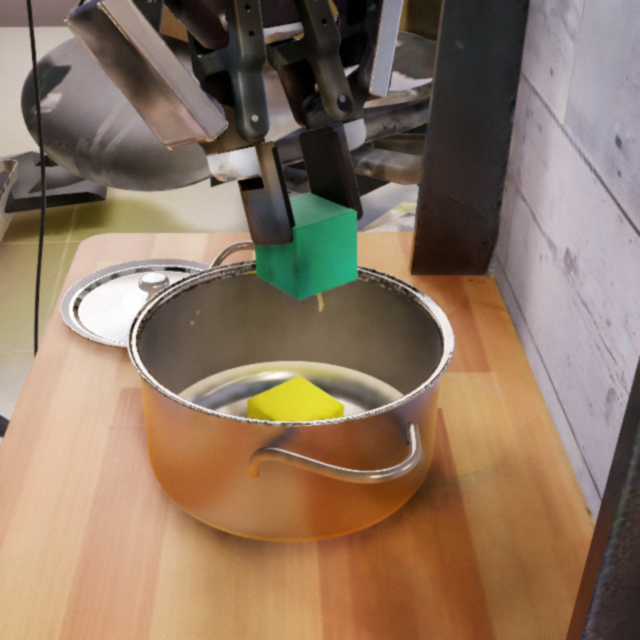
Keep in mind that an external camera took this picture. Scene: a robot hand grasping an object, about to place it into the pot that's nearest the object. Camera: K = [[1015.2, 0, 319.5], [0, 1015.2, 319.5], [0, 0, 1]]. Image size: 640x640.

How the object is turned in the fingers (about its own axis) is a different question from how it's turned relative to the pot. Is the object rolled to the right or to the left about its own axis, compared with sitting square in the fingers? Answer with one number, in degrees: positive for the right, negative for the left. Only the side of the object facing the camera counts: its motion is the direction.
-2
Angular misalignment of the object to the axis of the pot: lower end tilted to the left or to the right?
right
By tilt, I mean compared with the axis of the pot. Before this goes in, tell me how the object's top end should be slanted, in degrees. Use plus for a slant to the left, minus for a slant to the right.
-2°
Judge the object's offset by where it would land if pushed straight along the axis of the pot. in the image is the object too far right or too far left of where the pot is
too far right
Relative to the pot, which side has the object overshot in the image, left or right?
Right
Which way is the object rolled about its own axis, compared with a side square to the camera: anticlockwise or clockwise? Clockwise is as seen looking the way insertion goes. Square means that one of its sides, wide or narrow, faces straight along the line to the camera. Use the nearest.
anticlockwise
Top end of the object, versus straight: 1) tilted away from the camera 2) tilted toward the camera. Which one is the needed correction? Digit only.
2
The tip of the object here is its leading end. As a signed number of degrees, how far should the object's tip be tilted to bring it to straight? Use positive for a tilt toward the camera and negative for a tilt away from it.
-2°
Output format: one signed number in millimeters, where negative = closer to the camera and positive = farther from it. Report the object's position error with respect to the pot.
5.1
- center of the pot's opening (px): (291, 331)
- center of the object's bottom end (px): (306, 278)
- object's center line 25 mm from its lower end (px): (304, 219)
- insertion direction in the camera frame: [-0.02, 0.87, 0.50]
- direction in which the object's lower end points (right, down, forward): [0.03, 0.89, 0.46]
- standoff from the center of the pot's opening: 21.5 mm
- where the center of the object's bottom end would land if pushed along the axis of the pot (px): (306, 325)
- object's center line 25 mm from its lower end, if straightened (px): (307, 220)
